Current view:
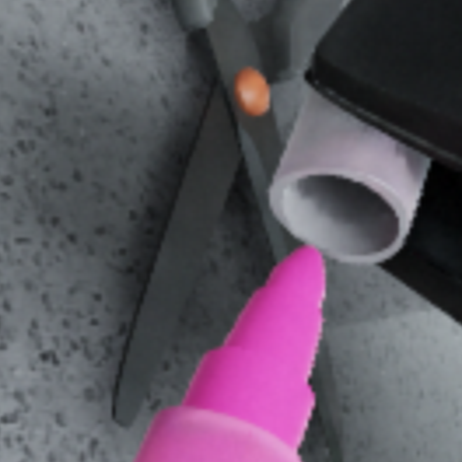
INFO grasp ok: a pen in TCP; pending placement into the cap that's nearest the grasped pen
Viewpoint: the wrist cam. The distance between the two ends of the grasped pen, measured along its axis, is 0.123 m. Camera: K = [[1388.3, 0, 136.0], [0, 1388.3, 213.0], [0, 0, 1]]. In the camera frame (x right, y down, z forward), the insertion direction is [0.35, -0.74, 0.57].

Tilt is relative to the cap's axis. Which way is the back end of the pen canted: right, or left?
It's canted left.

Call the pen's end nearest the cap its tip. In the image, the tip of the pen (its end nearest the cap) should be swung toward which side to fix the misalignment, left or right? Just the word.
left

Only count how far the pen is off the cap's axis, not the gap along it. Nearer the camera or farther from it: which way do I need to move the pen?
Nearer the camera.

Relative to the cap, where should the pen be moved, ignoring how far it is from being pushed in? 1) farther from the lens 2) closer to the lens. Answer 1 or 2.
2

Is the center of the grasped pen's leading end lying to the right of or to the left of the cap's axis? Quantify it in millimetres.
left, 2 mm

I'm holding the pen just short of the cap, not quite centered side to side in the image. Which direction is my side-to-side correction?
Rightward.

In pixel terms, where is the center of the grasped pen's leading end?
(311, 249)

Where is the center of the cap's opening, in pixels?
(340, 215)

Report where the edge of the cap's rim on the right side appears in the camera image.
(398, 236)

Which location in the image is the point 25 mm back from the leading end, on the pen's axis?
(228, 452)

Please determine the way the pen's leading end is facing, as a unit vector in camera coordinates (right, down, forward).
[0.38, -0.74, 0.55]

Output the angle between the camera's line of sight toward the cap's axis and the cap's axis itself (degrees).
52 deg

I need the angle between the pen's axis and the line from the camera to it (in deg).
55 deg

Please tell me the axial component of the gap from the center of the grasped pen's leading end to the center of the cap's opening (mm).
4 mm

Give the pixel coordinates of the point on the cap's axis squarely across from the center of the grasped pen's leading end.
(329, 245)

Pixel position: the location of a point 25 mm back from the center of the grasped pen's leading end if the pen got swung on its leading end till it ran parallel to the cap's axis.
(236, 452)

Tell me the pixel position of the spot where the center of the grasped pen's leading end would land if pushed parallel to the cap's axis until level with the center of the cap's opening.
(322, 220)

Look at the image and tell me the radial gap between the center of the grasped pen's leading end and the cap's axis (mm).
2 mm
